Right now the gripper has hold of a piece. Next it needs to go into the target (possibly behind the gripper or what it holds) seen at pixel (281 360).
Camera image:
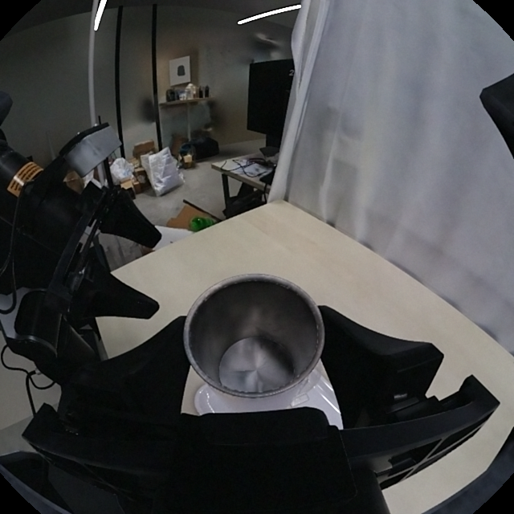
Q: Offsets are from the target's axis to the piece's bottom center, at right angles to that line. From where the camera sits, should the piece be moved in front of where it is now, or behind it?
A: behind
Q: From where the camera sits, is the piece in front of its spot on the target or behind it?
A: in front
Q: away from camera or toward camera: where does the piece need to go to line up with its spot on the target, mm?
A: away from camera, 31.8 mm
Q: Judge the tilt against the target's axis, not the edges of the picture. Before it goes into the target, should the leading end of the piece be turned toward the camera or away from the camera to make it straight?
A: toward
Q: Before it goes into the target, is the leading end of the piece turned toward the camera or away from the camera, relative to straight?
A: away
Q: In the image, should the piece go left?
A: No
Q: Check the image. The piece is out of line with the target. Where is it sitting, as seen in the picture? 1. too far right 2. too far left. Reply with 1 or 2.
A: 2
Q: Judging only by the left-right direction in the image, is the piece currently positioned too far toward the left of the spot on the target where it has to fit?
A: Yes
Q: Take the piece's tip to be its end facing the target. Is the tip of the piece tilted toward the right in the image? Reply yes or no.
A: yes
